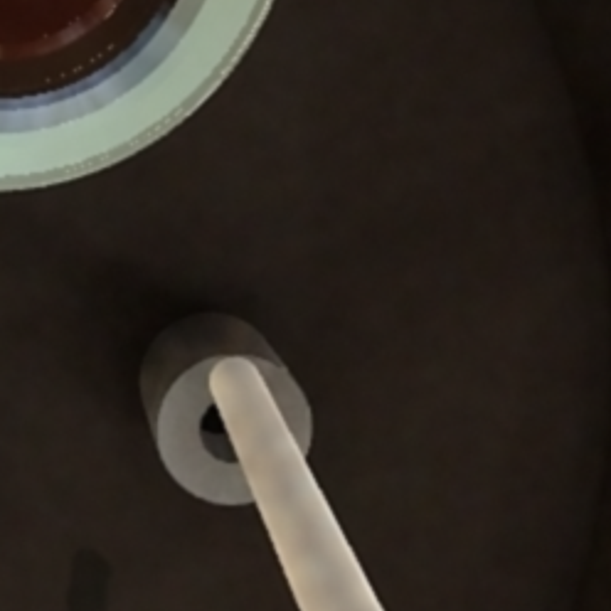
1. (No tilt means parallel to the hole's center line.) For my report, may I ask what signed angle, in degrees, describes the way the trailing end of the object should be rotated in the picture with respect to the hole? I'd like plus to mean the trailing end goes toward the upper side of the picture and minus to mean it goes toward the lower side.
+3°

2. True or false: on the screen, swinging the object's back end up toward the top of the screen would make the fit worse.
False

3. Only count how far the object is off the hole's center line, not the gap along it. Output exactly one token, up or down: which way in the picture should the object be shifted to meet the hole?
down

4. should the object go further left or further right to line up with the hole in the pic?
further right

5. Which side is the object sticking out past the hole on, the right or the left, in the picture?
left
